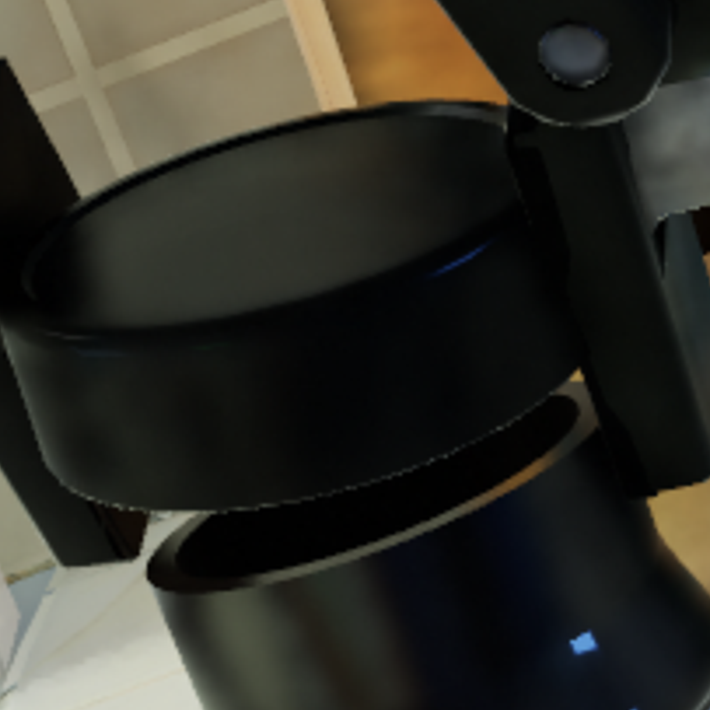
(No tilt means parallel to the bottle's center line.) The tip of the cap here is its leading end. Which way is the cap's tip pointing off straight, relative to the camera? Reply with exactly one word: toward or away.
away

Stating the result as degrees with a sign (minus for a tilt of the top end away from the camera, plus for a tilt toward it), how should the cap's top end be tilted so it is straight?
-11°

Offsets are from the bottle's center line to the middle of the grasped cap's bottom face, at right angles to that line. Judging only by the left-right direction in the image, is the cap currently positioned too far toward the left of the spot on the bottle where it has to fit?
Yes

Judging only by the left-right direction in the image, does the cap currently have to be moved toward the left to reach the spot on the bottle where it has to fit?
No

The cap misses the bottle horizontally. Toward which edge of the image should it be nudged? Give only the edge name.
right

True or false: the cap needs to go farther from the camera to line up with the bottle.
True

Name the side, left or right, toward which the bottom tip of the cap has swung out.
left
